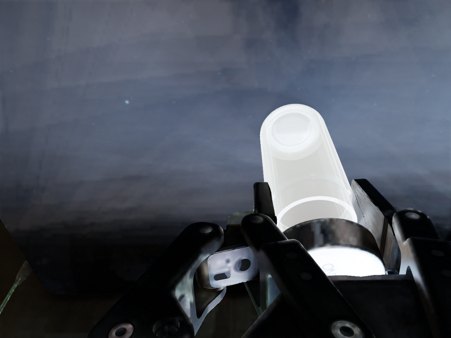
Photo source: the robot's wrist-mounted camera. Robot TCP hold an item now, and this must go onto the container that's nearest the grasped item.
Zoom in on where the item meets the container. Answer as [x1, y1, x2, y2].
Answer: [240, 160, 400, 320]
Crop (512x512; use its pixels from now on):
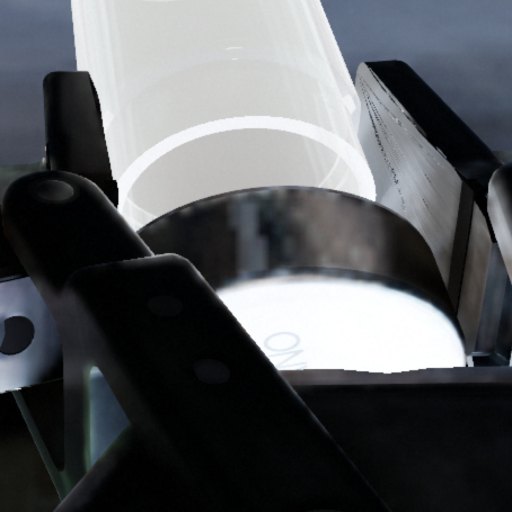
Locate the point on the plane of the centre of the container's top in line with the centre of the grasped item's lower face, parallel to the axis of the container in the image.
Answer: (238, 202)
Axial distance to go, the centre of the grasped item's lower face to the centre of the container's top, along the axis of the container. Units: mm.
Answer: 17 mm
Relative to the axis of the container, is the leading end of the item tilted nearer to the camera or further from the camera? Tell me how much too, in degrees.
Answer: Nearer, 4°
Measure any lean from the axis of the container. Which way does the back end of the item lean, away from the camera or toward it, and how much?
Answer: Away from the camera, 4 degrees.
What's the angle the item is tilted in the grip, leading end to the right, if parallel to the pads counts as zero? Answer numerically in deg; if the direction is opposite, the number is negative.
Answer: 1
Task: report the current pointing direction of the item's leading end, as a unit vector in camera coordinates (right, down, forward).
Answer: [0.02, -0.65, 0.76]
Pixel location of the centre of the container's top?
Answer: (239, 214)
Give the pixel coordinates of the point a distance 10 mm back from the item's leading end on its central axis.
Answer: (274, 360)
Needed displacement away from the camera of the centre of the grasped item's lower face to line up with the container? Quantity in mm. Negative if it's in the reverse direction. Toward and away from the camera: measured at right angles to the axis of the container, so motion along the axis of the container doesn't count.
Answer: 3
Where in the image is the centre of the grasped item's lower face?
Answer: (259, 293)
